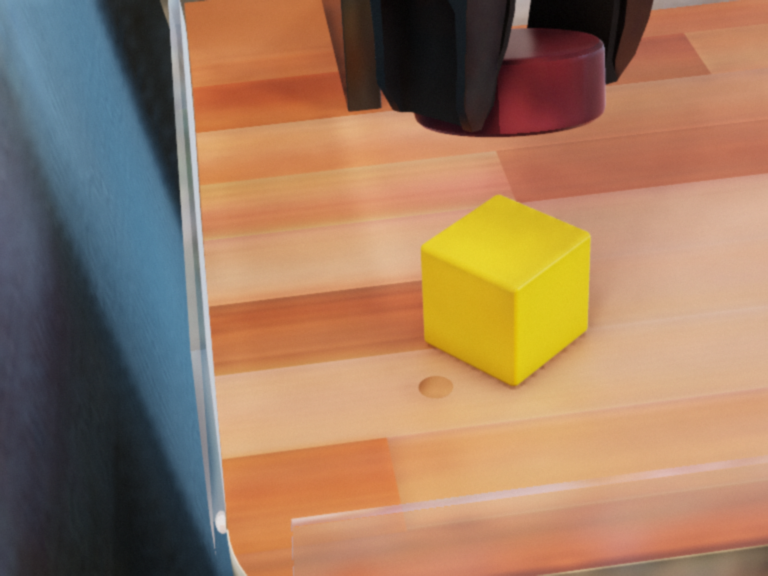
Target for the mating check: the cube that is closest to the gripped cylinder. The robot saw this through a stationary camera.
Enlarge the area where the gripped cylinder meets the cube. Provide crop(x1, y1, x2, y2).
crop(290, 0, 740, 450)
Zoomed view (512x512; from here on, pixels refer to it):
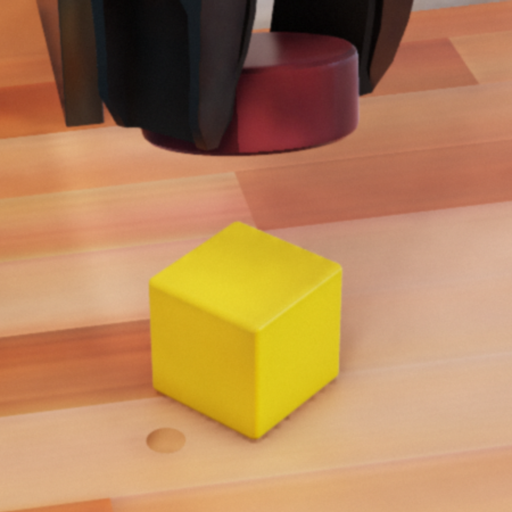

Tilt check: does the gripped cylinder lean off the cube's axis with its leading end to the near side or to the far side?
Near side

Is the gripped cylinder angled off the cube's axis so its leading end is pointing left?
No

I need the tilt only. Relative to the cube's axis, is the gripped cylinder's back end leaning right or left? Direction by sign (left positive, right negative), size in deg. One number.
2

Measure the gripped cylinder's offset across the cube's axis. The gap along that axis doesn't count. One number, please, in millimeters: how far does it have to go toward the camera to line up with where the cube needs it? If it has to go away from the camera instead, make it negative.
-1.8 mm

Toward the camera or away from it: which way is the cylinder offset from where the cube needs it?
Toward

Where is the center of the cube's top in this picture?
(245, 271)

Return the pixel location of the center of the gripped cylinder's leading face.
(249, 133)

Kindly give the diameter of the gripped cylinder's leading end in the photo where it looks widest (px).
215 px

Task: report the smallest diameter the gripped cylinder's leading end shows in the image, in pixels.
46 px

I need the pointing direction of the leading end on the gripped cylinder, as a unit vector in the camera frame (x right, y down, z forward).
[0.06, 0.95, 0.31]

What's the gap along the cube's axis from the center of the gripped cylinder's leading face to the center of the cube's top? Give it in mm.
33.5 mm

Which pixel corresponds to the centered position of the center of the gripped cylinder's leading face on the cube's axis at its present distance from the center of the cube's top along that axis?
(244, 129)

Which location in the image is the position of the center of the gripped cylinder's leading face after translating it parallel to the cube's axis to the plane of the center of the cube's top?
(250, 275)
